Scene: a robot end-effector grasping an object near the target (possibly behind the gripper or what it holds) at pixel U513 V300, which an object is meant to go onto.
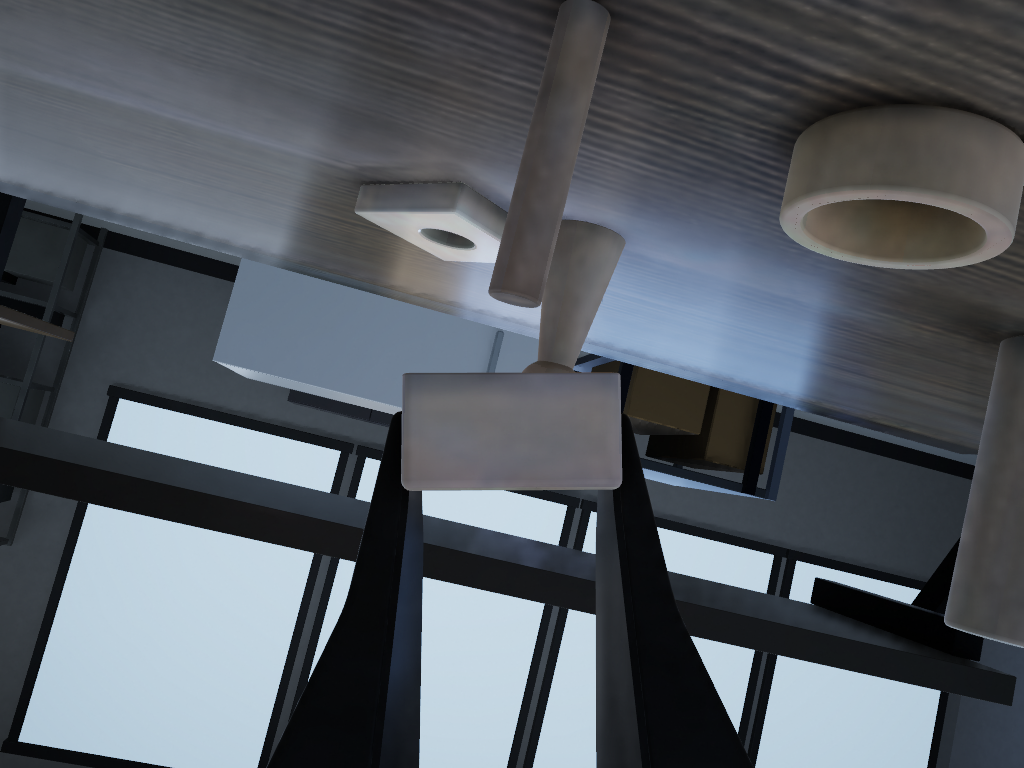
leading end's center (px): (510, 382)
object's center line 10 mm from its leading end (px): (510, 448)
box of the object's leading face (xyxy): [400, 371, 623, 391]
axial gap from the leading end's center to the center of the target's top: 13.4 mm
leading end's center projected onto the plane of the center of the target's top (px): (531, 298)

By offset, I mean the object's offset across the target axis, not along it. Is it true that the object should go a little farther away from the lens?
Yes

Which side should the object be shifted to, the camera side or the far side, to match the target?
The far side, 4.5 mm.

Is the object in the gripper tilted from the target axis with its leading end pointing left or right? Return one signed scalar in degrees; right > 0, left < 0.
-14

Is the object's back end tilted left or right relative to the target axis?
right

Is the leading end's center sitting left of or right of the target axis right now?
right
